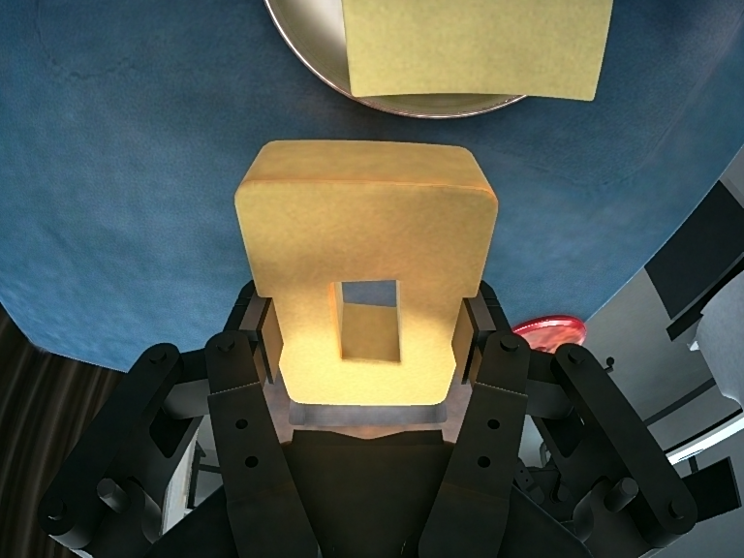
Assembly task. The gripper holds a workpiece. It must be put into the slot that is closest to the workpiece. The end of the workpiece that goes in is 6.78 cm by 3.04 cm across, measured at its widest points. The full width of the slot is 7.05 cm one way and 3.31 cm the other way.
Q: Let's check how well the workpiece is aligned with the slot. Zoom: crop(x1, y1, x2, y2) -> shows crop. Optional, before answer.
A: crop(120, 150, 510, 540)
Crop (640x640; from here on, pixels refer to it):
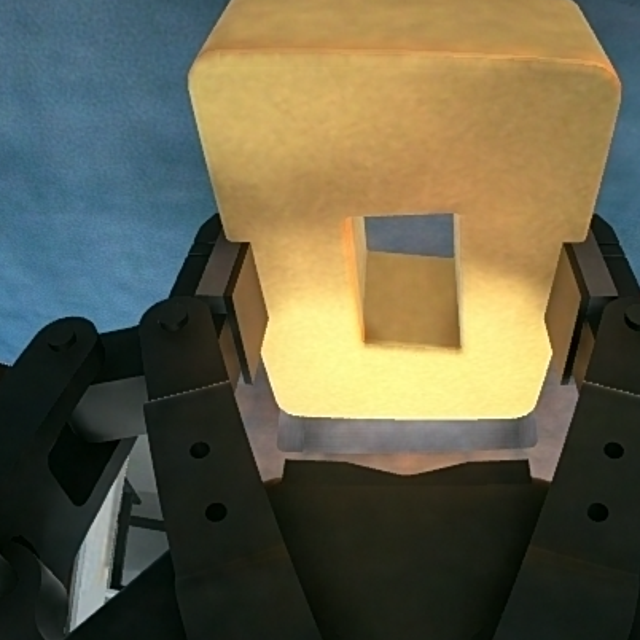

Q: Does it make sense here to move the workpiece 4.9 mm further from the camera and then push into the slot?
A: Not yet. That move goes the wrong way. Swing the workpiece's tail end 5° to the left and 7° nearer to the camera, pivoting on its leading end. Move the workpiece 4.9 mm nearer to the camera. Then guide it straight in.

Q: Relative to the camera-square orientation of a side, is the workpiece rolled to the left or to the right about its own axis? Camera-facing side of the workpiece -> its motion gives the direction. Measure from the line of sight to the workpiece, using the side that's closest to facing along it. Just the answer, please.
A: right

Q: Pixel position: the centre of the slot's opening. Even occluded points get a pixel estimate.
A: (405, 396)

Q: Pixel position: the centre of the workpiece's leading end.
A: (404, 374)

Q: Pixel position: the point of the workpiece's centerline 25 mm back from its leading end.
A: (407, 318)

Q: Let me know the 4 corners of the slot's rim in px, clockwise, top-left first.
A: (286, 345), (526, 340), (538, 447), (275, 451)

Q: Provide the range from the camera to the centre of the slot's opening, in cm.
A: 17.5 cm

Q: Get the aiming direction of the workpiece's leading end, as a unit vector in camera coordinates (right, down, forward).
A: [-0.04, 0.74, 0.67]

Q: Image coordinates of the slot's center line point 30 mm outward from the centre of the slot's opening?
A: (399, 347)

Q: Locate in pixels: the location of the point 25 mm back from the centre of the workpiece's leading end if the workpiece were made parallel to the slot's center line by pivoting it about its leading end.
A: (398, 329)

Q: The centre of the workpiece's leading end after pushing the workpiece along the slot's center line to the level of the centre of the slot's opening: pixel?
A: (404, 381)
